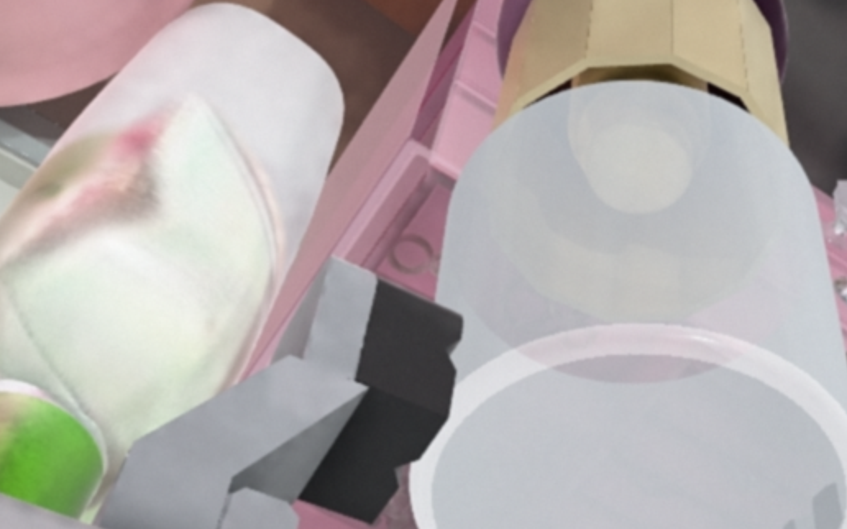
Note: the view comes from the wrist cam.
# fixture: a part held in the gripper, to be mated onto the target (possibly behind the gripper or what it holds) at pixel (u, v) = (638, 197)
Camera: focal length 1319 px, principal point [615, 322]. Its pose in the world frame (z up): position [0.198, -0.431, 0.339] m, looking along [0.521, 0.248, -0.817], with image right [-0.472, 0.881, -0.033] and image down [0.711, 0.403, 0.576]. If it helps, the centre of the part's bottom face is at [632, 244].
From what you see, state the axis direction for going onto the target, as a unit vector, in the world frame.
[0.00, 0.00, -1.00]
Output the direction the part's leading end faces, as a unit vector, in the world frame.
[-0.06, -0.06, -1.00]
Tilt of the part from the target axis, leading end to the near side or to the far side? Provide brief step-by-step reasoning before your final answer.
If it were straight, the part would be seen about 32° from end-on
It's seen about 37° from end-on
Its back end leans 37 - 32 = 5° to the far side, so its leading end points to the near side
=> Near side
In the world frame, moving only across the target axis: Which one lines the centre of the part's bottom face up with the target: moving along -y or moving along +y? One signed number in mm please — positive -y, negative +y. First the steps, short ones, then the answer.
Move right ≈ 0.5 mm, along [-0.45, 0.89, 0.00]
Move to the far side ≈ -0.4 mm, along [0.89, 0.45, 0.00]
y: 0.5 × 0.89 + -0.4 × 0.45 = 0.3 mm
=> -0.3
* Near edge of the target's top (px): [644, 50]
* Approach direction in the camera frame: [0.03, -0.58, 0.82]
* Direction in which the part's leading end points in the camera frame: [0.01, -0.64, 0.77]
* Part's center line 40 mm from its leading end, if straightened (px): [624, 443]
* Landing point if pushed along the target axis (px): [634, 200]
